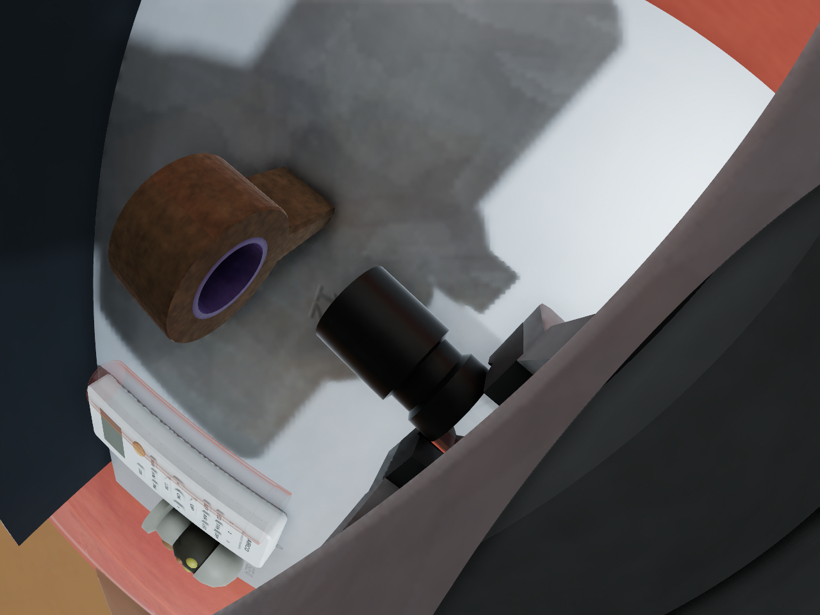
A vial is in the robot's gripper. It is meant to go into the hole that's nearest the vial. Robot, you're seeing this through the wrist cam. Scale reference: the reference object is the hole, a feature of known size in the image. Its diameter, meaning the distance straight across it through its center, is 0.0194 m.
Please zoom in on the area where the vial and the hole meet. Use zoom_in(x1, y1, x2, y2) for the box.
zoom_in(150, 70, 560, 480)
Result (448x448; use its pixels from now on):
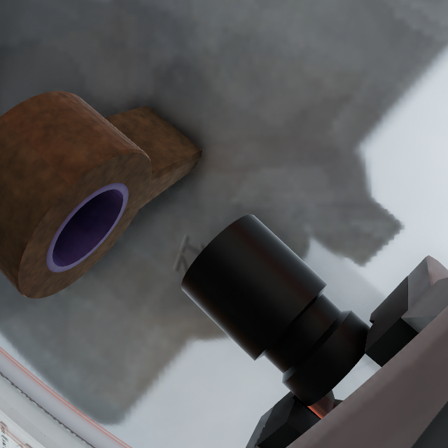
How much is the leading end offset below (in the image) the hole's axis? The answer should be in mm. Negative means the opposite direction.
-12.9
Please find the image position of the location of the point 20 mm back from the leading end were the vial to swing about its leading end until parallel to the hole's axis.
(304, 324)
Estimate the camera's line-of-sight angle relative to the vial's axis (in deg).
76
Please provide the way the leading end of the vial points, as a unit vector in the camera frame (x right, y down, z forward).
[-0.73, -0.68, 0.12]
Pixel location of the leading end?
(218, 253)
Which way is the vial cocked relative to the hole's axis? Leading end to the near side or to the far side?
Far side
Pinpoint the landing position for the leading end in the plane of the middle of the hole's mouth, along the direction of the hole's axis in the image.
(126, 173)
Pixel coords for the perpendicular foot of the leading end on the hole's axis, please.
(175, 308)
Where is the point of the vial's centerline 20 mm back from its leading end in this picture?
(299, 330)
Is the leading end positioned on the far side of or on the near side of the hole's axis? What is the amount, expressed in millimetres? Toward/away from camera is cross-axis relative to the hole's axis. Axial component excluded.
4.1 mm to the near side
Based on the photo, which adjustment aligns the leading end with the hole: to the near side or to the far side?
Far side
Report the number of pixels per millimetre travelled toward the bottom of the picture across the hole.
5.0
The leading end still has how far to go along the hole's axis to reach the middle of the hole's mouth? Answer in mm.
23.6 mm
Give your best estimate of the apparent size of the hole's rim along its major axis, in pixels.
98
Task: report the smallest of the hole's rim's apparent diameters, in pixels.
37
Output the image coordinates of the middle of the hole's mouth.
(88, 228)
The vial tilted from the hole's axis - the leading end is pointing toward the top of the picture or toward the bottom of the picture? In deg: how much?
4 deg up
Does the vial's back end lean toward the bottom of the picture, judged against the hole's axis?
Yes
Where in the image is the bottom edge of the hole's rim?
(58, 266)
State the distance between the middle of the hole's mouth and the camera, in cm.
9.0 cm
